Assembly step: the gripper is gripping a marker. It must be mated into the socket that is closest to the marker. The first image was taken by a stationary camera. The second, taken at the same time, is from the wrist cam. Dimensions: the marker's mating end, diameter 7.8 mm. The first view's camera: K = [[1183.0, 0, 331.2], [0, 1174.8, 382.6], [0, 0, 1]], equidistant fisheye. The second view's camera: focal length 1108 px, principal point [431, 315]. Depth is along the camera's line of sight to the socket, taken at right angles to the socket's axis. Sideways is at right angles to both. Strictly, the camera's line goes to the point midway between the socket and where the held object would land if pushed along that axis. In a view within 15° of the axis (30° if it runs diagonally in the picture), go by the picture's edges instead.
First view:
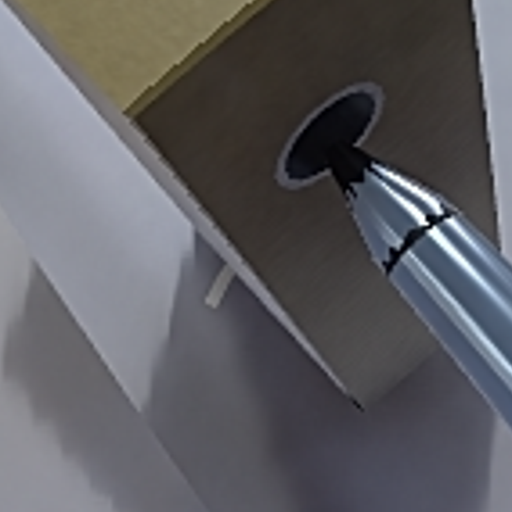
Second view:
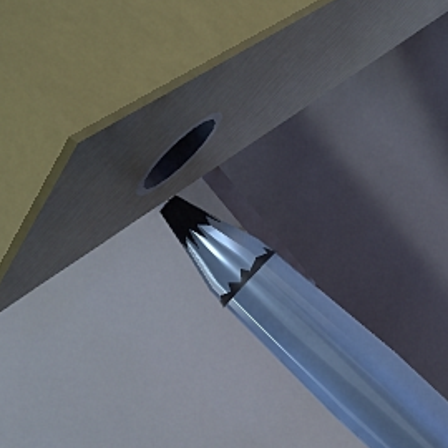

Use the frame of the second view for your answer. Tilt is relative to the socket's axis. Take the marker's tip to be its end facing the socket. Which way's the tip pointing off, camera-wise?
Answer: Toward the camera.

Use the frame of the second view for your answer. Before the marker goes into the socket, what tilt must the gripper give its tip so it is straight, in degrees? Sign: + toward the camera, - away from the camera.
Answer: -4°

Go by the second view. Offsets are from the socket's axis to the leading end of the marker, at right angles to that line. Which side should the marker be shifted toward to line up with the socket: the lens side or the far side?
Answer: the far side

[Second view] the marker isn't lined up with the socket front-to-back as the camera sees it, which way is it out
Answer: forward, toward the camera

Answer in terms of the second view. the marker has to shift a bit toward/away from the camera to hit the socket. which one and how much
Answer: away, 2.2 mm

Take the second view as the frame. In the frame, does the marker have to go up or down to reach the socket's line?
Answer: It has to go up in the frame.

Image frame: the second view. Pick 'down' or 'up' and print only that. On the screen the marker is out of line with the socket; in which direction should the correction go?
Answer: up

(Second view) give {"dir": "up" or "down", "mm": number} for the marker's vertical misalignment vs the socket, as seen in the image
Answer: {"dir": "down", "mm": 4.1}

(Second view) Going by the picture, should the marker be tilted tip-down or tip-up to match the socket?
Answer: tip-up

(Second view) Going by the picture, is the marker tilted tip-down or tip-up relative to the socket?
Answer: tip-down
